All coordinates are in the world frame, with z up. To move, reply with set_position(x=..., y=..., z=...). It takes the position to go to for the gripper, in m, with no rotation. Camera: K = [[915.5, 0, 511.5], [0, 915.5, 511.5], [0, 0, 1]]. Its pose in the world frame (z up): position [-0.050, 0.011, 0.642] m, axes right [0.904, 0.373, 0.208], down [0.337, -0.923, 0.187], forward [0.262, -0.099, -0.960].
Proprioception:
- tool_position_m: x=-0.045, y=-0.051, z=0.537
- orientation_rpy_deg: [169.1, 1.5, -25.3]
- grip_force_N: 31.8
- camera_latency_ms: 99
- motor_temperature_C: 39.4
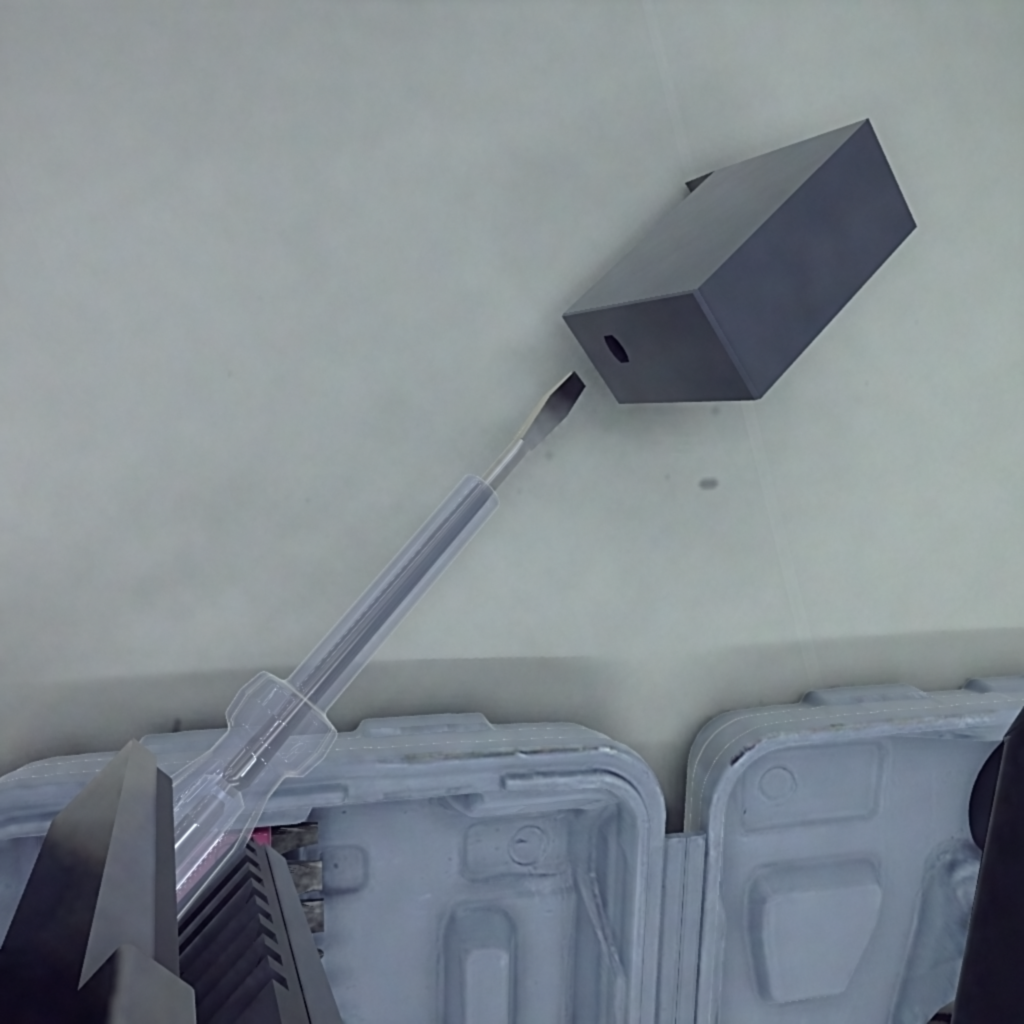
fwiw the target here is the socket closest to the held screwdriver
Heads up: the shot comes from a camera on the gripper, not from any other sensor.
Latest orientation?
[169.1, 1.5, -25.3]
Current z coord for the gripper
0.537 m
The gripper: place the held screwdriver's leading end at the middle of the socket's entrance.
set_position(x=-0.042, y=-0.045, z=0.538)
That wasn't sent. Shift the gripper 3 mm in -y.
set_position(x=-0.045, y=-0.054, z=0.537)
